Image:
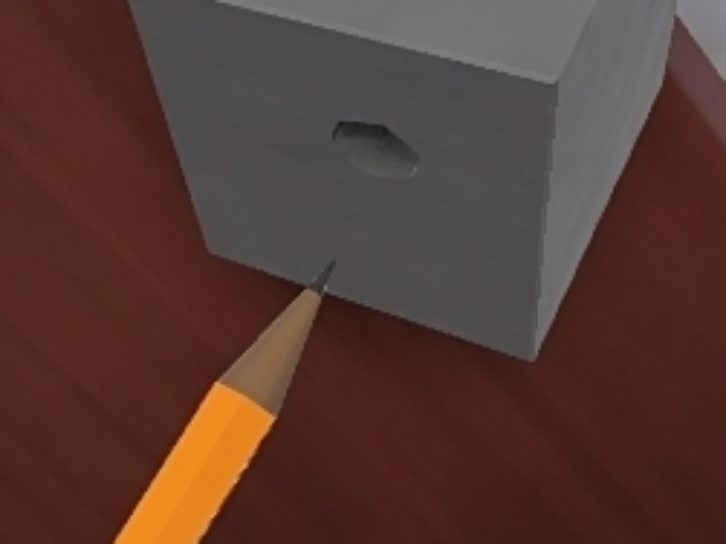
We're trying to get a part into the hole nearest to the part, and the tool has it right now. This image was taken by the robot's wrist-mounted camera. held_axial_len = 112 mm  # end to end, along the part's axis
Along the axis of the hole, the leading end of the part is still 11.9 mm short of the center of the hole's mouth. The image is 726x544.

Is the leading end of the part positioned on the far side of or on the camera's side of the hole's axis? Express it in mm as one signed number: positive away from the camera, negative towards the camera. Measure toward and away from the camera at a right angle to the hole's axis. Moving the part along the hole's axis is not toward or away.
+2.1
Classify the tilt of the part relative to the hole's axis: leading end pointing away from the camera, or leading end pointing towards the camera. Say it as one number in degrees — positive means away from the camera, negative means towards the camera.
-11.8
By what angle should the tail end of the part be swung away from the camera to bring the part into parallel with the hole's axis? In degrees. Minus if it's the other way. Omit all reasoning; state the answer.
-11.8
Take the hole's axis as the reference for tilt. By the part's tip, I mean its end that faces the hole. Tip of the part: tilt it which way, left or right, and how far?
4.4° to the left
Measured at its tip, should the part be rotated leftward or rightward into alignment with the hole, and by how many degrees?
Leftward, 4.4°
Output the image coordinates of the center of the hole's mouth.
(374, 150)
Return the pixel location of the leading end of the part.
(334, 260)
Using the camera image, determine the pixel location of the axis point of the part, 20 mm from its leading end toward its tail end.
(229, 427)
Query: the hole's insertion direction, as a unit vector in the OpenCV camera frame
[0.48, -0.84, 0.27]
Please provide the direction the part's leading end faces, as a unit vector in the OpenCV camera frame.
[0.54, -0.84, 0.05]
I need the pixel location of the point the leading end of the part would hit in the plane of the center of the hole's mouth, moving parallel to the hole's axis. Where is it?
(383, 166)
